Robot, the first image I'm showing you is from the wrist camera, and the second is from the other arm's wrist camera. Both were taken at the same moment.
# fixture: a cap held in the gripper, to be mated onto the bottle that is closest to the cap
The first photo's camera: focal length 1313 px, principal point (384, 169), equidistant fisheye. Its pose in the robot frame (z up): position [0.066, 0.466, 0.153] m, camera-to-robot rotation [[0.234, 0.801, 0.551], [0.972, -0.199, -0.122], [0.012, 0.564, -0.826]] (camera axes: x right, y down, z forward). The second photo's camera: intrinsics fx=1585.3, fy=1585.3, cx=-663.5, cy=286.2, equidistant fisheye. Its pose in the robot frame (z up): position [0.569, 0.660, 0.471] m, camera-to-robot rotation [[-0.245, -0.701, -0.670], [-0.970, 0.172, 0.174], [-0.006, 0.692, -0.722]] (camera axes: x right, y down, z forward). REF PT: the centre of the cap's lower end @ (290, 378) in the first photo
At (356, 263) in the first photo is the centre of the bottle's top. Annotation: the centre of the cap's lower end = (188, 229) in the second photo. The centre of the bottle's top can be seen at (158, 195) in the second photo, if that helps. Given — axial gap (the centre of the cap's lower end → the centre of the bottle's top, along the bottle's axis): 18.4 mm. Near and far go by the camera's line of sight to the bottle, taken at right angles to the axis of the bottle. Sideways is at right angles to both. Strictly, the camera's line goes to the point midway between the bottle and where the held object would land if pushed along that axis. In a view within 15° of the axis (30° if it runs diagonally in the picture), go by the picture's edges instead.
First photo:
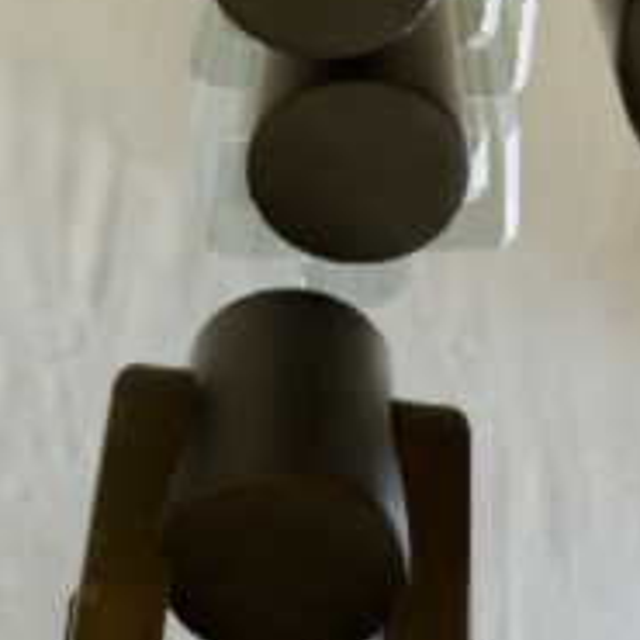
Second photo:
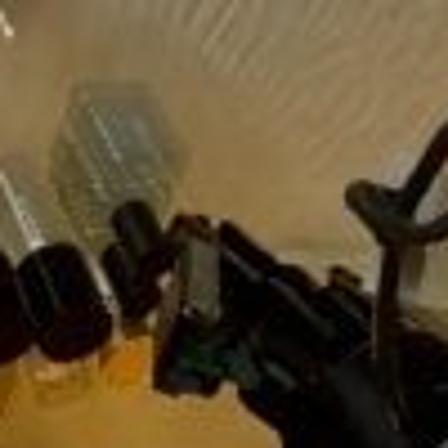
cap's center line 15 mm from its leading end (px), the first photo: (285, 478)
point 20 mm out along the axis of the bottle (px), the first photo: (355, 399)
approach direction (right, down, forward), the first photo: [-0.01, -0.56, 0.83]
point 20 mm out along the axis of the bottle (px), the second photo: (177, 229)
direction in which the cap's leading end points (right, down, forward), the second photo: [0.03, -0.81, 0.59]
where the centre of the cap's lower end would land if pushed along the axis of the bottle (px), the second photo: (170, 197)
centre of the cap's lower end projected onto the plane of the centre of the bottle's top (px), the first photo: (298, 255)

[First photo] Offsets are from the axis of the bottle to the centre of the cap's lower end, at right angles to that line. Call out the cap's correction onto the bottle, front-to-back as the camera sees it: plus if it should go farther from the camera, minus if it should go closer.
+1 mm

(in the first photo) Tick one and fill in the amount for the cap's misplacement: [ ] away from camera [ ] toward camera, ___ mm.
Toward camera, 1 mm

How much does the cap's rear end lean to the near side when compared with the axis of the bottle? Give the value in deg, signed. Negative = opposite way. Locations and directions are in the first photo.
10

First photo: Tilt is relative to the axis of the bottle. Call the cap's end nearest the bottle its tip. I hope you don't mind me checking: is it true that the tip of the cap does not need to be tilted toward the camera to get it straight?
No

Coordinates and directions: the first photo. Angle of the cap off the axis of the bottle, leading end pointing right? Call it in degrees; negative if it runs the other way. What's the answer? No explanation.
-1

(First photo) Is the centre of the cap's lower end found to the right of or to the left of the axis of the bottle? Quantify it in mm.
6 mm left

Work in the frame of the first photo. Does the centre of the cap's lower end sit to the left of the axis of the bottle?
yes
